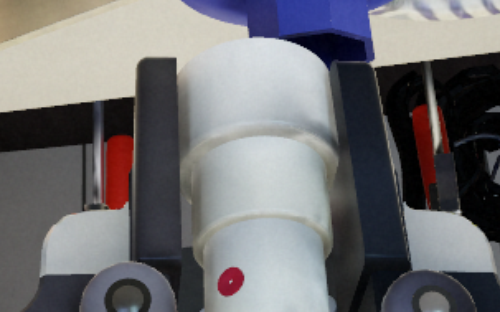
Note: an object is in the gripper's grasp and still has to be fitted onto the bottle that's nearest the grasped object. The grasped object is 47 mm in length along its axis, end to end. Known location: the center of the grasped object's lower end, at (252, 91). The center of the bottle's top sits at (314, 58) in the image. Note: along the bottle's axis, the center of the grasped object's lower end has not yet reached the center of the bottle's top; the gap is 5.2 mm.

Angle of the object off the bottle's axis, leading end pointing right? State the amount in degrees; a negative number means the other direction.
-0.6
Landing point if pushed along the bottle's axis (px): (249, 63)
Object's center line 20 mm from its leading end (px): (260, 189)
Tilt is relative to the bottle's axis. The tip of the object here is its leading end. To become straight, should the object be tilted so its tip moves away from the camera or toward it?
It should be tilted so its tip moves toward the camera.
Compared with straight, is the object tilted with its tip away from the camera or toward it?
It's tilted with its tip away from the camera.
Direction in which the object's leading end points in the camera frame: [-0.05, -0.74, 0.68]
